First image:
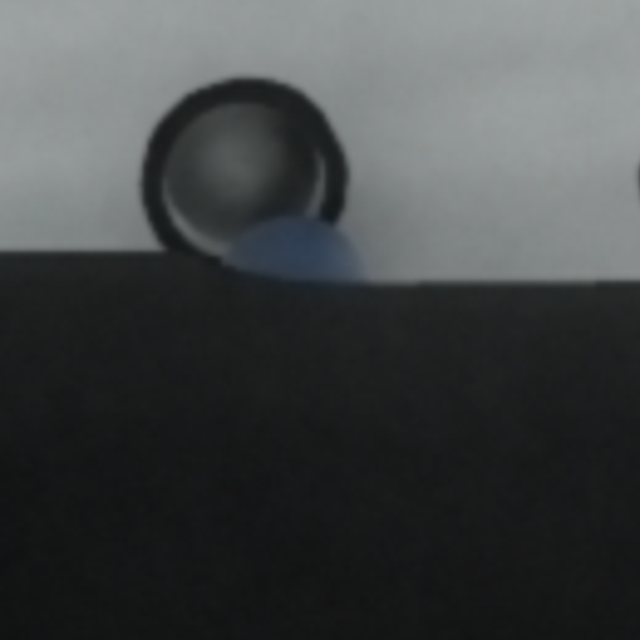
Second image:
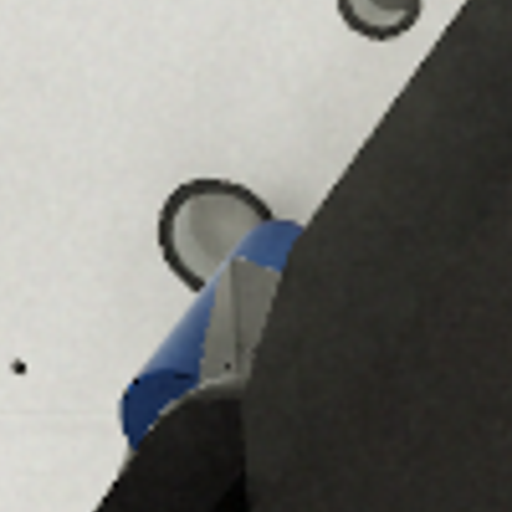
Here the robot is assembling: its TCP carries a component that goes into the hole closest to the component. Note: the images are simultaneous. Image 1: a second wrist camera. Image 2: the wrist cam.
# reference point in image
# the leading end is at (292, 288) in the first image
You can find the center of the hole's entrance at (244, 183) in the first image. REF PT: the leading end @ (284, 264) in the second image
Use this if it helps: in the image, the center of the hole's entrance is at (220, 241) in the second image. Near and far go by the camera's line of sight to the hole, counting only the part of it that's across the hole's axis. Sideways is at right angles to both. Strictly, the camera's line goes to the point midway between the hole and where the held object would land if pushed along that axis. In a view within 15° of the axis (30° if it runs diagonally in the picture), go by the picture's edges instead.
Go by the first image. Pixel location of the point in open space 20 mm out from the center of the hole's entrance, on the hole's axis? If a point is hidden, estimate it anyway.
(251, 225)
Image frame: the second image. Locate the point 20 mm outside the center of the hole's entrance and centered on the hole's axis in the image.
(176, 294)
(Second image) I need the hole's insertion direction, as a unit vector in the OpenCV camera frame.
[0.28, -0.47, 0.84]
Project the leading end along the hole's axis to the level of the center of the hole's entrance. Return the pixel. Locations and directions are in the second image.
(290, 257)
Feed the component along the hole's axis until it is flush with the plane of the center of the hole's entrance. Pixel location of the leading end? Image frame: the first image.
(291, 281)
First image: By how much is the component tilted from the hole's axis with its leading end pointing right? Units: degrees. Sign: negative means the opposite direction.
0
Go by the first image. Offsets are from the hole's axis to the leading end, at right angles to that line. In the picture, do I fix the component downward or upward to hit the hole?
Fix it upward in the picture.
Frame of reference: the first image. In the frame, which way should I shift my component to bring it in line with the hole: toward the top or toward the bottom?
top
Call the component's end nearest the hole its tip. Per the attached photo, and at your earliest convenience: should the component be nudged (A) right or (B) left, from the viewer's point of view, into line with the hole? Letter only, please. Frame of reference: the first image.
B
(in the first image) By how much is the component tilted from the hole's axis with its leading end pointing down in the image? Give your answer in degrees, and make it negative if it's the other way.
0
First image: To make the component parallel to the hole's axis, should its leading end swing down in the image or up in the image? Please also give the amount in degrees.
0°
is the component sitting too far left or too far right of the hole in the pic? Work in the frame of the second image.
too far right
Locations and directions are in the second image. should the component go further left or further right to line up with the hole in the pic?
further left
